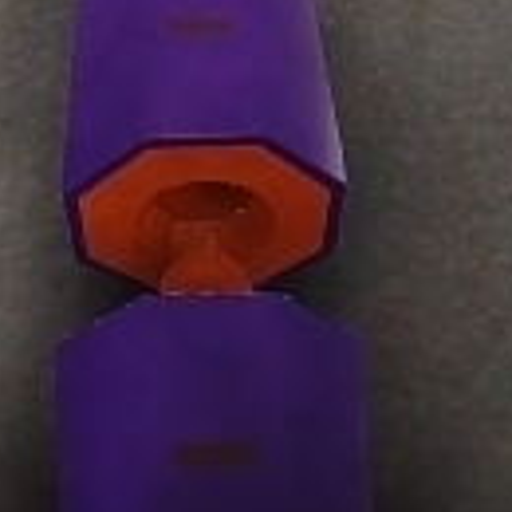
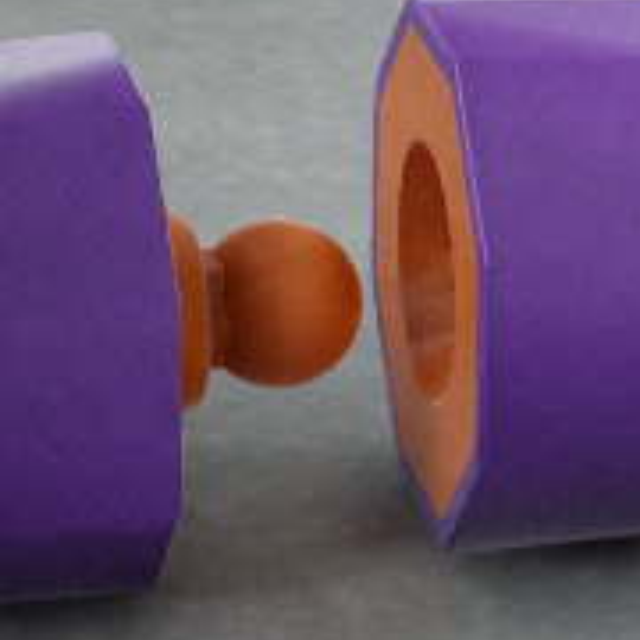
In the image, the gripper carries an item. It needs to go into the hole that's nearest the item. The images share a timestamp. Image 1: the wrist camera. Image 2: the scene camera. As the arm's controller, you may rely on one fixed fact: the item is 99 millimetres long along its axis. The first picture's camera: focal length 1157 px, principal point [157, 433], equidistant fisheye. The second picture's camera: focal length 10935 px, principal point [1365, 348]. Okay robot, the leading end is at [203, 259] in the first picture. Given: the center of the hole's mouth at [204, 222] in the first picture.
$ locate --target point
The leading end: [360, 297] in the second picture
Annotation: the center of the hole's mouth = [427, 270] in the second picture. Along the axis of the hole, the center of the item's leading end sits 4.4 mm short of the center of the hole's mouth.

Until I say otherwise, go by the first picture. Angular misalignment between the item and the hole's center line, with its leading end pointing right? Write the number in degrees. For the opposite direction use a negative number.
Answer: 0

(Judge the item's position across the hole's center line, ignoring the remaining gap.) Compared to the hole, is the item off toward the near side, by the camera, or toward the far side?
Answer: Toward the far side, 1.6 mm.

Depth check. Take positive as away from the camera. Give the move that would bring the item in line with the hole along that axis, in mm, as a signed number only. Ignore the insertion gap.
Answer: -1.6
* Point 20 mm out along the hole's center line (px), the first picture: [211, 366]
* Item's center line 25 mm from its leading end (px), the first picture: [211, 447]
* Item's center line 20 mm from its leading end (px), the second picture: [54, 320]
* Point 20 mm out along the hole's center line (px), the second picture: [122, 293]
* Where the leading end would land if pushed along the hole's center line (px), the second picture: [426, 292]
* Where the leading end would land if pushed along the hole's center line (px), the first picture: [202, 230]
